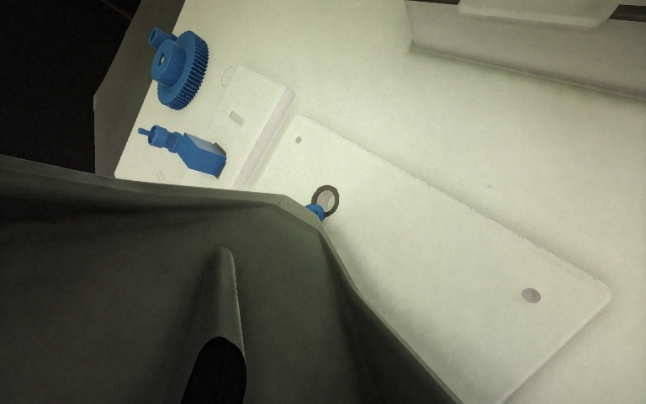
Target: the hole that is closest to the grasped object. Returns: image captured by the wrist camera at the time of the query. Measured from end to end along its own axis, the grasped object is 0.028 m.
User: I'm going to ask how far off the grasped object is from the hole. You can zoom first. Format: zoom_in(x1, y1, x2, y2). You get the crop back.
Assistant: zoom_in(270, 150, 370, 250)
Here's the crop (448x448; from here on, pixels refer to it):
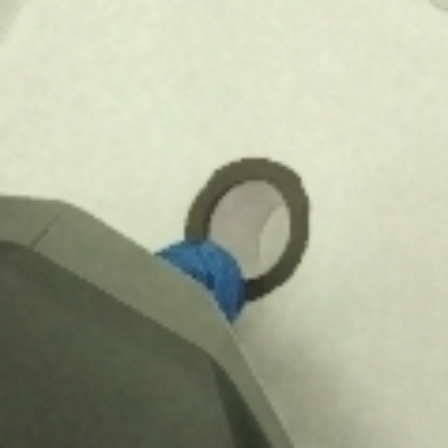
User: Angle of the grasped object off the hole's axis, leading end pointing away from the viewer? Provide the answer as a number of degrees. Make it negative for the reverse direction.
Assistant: 19
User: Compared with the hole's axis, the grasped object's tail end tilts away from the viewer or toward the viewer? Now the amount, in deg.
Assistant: Toward, 19°
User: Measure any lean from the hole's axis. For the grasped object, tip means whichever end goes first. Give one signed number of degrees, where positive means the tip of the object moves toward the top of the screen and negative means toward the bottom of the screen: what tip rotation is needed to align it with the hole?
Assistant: -14
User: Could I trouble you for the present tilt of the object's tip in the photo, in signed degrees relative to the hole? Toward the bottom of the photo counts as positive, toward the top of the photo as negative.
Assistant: -14°
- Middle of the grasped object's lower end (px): [197, 287]
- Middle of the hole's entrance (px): [245, 228]
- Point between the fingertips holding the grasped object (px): [41, 339]
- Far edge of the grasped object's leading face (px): [150, 280]
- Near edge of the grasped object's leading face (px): [246, 294]
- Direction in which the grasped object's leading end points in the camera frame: [0.29, -0.16, 0.94]
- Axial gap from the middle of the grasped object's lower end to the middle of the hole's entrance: 0.0045 m
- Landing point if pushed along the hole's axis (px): [227, 292]
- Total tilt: 24°
